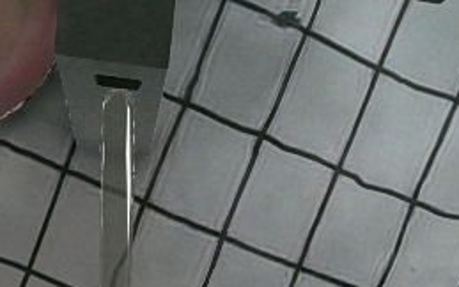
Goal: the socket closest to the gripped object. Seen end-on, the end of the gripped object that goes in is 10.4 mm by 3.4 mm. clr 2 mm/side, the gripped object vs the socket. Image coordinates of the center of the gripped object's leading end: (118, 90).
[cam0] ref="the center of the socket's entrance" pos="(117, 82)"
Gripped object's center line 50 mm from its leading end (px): (115, 258)
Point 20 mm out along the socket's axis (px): (111, 149)
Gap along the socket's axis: 3 mm
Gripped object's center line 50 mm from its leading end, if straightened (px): (102, 257)
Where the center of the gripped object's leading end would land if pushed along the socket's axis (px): (119, 78)

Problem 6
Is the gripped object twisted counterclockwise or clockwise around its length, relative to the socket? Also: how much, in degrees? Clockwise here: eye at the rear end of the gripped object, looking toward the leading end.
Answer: Clockwise, 1°

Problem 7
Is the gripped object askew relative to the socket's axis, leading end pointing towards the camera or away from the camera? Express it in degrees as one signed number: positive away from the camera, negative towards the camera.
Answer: -1

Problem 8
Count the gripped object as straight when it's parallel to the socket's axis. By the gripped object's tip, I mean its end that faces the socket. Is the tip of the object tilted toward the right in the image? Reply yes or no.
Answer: no

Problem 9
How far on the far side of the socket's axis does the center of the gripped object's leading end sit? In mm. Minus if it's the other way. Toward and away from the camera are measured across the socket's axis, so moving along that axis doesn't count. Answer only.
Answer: -3

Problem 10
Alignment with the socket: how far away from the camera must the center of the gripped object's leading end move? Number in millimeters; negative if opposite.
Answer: +3
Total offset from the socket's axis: 3 mm
